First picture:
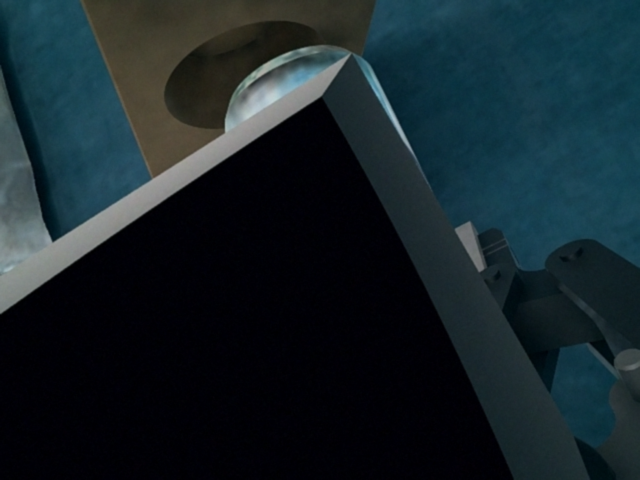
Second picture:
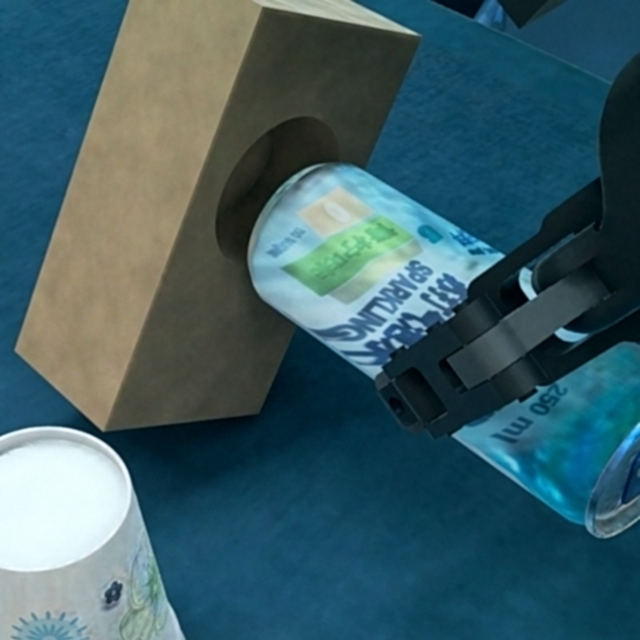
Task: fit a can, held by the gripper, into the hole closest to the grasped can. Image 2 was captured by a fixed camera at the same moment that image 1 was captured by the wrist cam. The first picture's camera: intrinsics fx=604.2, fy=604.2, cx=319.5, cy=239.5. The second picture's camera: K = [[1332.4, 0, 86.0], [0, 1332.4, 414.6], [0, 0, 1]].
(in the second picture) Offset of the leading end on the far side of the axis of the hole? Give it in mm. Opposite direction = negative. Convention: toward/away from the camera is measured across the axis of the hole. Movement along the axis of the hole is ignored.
18.5
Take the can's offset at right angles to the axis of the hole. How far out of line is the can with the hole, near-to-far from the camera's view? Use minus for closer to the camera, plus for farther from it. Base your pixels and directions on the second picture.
+18.5 mm
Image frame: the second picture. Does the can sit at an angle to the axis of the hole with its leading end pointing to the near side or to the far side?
Near side
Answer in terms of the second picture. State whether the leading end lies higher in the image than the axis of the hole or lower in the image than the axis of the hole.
Lower
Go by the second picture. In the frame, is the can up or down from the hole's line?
It's down from the line in the frame.
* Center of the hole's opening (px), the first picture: [248, 80]
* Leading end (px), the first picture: [293, 90]
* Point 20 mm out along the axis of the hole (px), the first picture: [269, 132]
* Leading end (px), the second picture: [298, 226]
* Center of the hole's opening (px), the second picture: [278, 193]
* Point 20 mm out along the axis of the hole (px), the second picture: [319, 220]
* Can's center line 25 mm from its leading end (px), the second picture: [349, 260]
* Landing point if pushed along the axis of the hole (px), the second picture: [295, 225]
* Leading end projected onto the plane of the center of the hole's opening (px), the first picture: [292, 87]
